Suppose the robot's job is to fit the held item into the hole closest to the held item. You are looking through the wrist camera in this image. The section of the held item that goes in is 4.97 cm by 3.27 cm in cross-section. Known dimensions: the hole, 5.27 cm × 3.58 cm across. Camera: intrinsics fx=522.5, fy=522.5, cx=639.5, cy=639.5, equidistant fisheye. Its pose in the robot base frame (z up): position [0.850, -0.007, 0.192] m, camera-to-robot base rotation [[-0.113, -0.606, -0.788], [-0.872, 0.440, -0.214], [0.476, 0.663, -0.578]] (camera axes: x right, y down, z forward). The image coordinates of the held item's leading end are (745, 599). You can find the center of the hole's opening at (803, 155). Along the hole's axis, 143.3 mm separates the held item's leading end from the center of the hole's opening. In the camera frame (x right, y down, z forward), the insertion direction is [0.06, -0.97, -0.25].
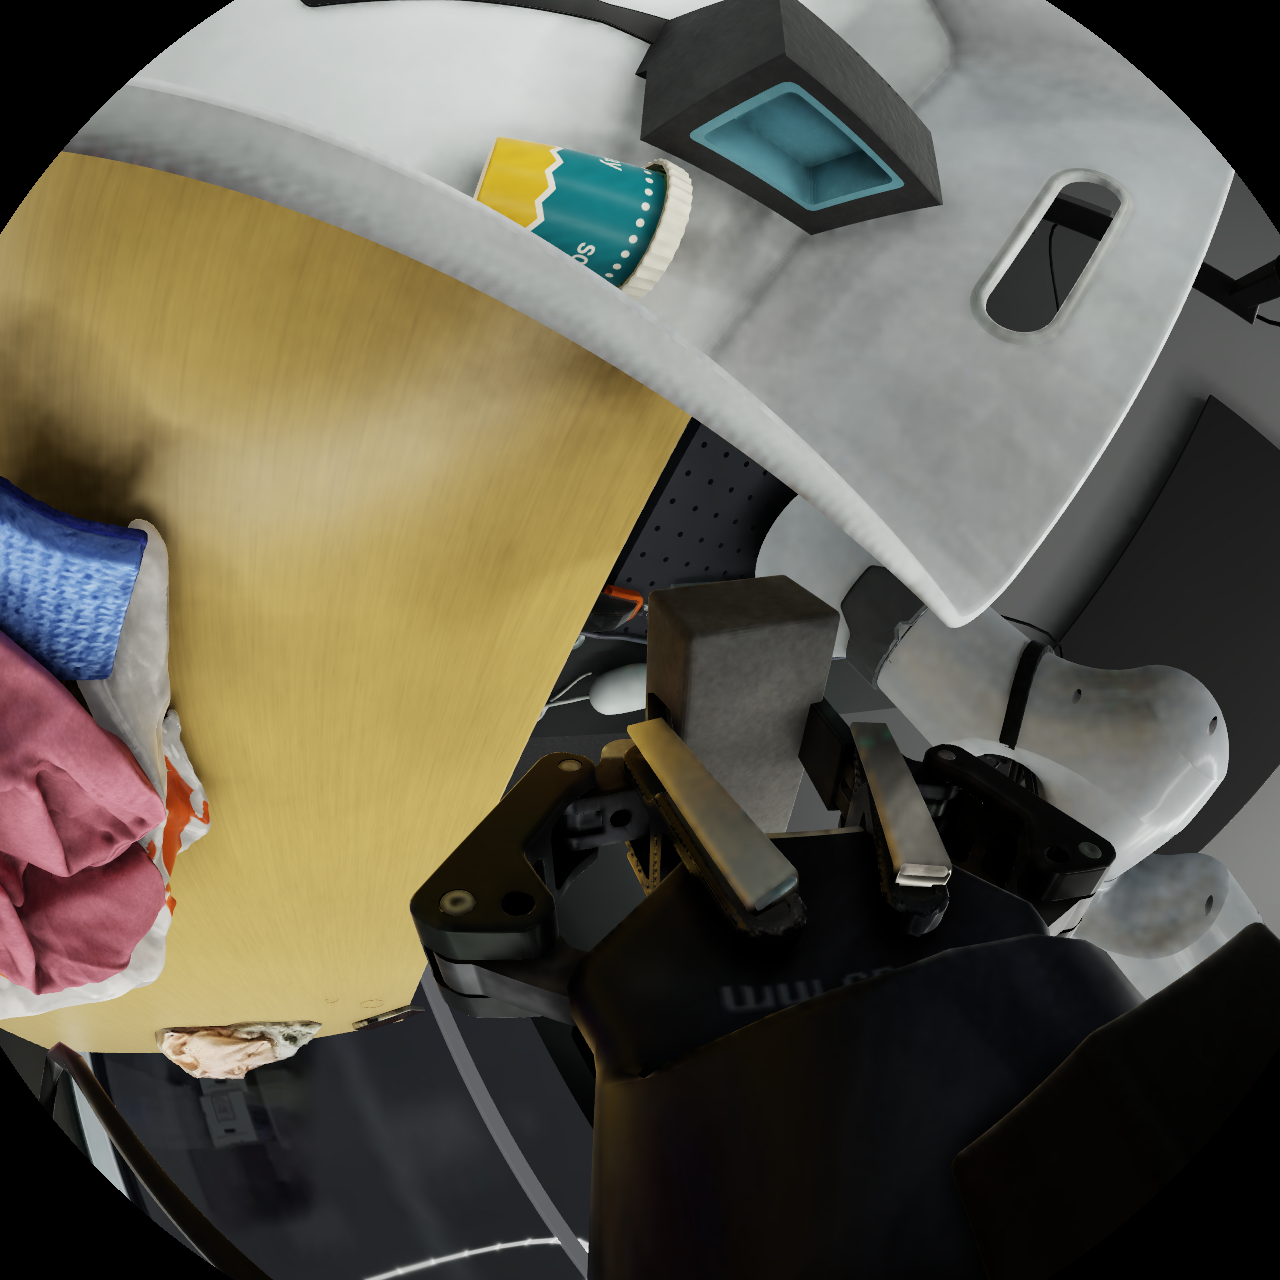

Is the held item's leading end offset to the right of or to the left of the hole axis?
Left
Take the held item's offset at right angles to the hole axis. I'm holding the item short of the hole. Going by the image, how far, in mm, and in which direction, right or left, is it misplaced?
12.1 mm, left
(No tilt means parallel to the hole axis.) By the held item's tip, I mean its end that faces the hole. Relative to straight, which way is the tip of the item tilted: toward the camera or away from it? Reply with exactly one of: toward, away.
toward
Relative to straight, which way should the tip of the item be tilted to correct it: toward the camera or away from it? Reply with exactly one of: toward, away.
away
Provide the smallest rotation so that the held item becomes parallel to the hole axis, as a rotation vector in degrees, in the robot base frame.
[0, 11, -9]
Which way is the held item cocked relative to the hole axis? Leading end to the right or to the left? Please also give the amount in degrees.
1 deg right
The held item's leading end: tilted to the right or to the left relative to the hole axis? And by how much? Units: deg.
1 deg right
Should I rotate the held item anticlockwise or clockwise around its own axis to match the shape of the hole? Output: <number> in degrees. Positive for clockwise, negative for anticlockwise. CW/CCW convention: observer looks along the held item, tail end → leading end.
17
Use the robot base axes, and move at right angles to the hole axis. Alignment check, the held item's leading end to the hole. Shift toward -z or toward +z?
+z
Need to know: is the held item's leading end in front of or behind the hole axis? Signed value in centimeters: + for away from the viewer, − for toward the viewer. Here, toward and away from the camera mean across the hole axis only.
0.57
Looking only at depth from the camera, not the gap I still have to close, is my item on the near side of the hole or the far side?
It's on the far side.
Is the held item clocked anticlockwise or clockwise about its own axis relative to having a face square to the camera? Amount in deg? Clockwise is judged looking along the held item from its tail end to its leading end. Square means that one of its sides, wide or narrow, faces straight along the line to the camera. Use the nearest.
32 deg clockwise
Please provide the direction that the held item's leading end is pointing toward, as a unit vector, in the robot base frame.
[0.91, -0.29, -0.30]
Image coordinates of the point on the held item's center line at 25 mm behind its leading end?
(737, 672)
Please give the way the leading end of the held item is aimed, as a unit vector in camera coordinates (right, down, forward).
[0.01, -0.88, -0.48]
